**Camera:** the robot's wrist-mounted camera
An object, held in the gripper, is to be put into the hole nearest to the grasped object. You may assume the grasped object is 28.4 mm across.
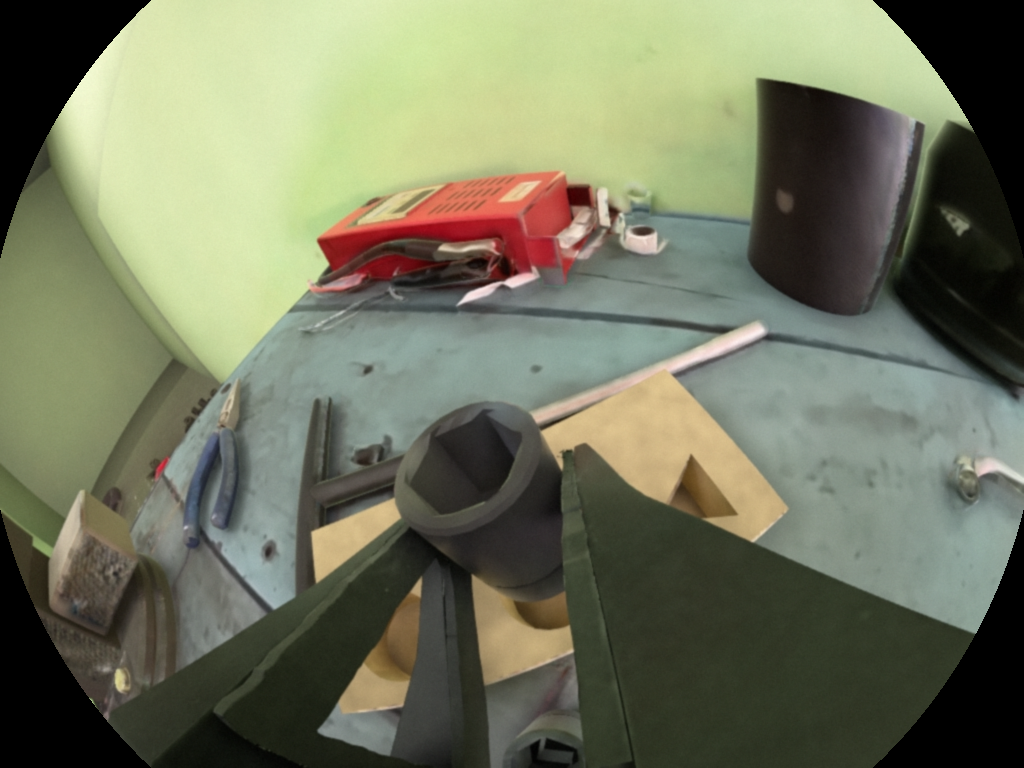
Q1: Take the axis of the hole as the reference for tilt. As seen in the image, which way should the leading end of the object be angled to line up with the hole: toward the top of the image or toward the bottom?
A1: top

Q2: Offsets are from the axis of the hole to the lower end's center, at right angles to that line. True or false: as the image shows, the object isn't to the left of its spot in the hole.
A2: True

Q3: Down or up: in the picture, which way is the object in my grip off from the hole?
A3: up

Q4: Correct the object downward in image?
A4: Yes

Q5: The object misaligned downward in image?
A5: No

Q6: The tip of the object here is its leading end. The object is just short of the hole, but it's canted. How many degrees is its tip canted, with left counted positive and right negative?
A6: -10°

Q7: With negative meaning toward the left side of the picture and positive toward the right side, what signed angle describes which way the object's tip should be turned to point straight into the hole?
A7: -10°

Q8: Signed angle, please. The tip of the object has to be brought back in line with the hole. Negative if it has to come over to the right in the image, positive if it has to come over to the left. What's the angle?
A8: 10°
